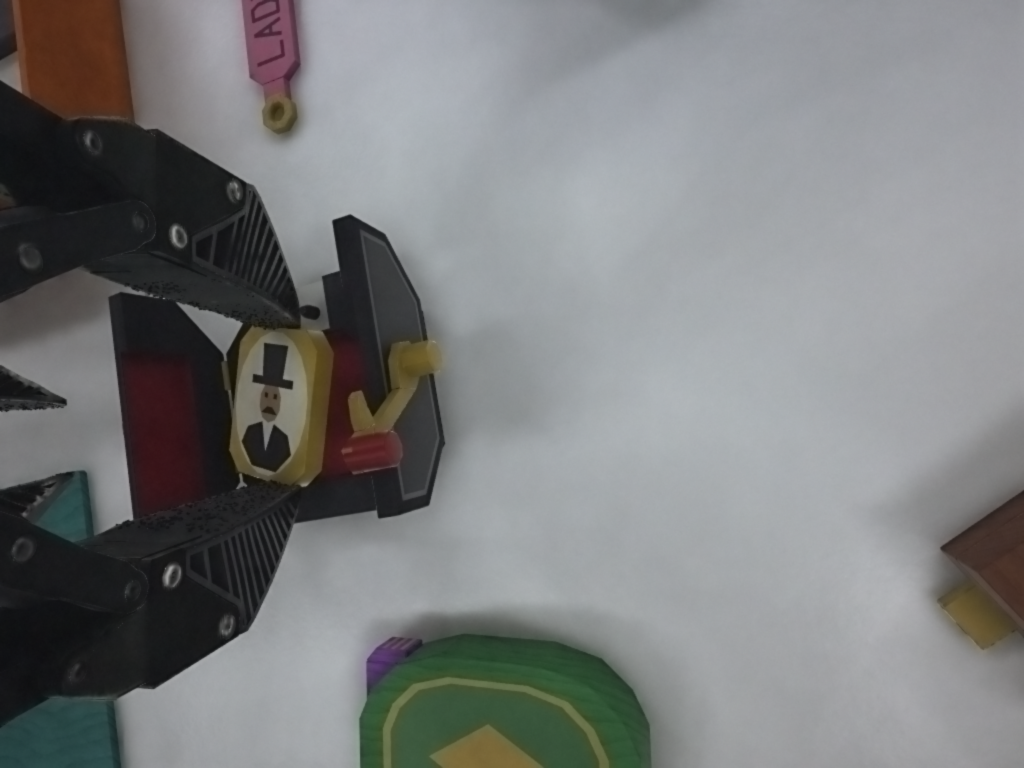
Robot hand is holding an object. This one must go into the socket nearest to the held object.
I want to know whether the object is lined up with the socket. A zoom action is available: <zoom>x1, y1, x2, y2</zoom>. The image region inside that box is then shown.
<zoom>190, 240, 480, 530</zoom>
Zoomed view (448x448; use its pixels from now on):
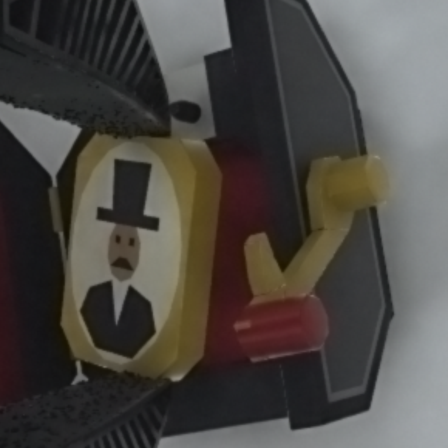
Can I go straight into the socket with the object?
No. Swing the object's rear end 14 degrees to the near side, pivoting on its leading end. Roll it 19 degrees counterclockwise, as seen from its rear end. Move the object 1.3 mm toward the bottom of the picture and 1.7 mm to the far side. Then guide it straight in.
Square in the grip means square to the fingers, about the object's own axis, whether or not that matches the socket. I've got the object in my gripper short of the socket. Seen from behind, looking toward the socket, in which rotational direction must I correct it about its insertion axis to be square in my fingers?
Counter-clockwise
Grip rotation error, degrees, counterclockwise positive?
-8°
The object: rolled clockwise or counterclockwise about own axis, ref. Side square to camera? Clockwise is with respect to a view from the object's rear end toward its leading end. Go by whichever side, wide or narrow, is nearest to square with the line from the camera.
Clockwise
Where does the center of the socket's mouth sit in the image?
(201, 259)
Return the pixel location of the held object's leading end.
(152, 252)
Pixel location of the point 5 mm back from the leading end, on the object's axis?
(132, 252)
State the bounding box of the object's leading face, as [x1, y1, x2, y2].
[86, 131, 227, 386]
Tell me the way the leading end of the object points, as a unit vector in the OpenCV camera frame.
[0.54, 0.03, 0.84]
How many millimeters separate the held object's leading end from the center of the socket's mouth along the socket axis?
18.9 mm
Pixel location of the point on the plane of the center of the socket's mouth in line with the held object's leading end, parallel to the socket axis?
(208, 254)
